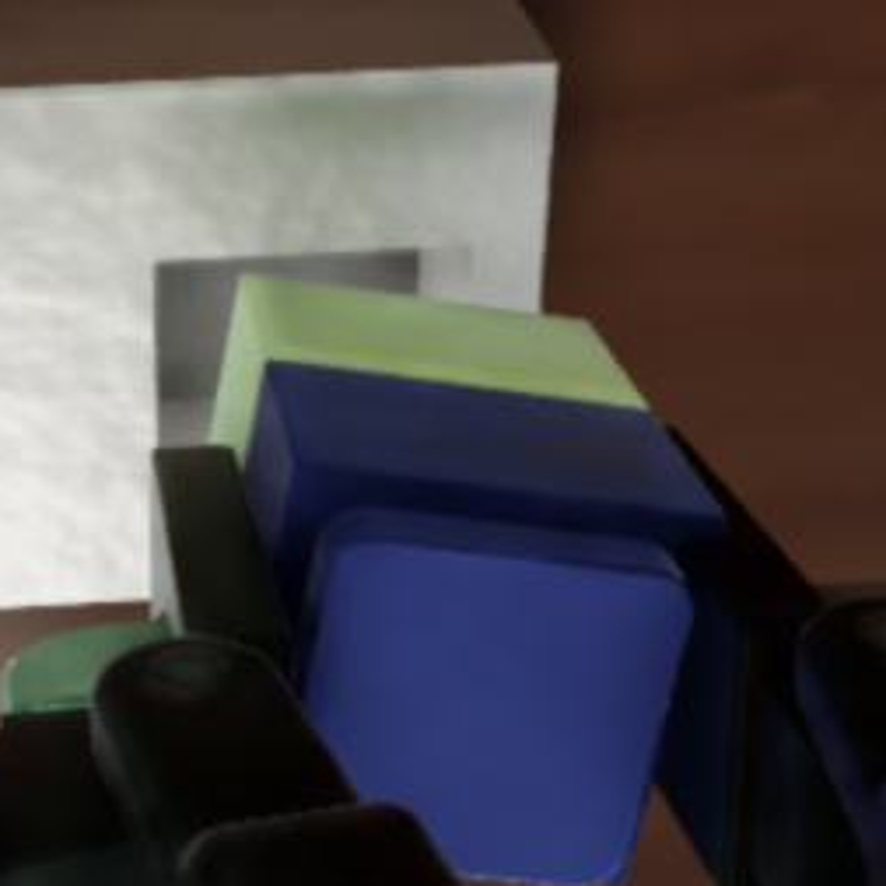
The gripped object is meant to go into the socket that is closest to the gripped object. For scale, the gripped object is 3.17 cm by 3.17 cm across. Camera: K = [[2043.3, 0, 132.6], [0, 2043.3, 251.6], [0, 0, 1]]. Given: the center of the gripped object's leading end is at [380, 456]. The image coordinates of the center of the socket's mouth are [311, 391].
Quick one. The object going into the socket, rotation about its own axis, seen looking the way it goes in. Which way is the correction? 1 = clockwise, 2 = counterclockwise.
2
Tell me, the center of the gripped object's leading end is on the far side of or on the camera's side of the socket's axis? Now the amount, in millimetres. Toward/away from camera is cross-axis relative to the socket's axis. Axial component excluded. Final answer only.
Camera's side, 8.2 mm
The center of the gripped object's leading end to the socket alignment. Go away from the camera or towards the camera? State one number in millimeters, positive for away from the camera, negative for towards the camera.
+8.2
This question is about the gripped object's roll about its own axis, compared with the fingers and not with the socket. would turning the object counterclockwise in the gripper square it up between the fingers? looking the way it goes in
yes
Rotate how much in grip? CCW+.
+10°
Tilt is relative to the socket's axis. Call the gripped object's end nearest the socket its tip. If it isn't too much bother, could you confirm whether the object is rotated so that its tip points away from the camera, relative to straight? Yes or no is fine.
Yes
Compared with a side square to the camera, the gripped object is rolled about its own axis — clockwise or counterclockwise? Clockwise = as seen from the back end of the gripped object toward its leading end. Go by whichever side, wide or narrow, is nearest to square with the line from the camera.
Clockwise
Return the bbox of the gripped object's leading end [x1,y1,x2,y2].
[178, 271, 588, 630]
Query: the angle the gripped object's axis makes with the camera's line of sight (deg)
27°
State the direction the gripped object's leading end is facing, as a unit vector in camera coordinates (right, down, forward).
[-0.05, -0.33, 0.94]
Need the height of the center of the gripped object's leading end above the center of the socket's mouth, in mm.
27.2 mm
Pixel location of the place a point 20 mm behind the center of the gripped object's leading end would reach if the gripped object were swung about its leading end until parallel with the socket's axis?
[420, 588]
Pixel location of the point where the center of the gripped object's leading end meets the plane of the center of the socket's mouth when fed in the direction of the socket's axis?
[336, 313]
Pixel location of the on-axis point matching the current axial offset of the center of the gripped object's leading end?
[350, 541]
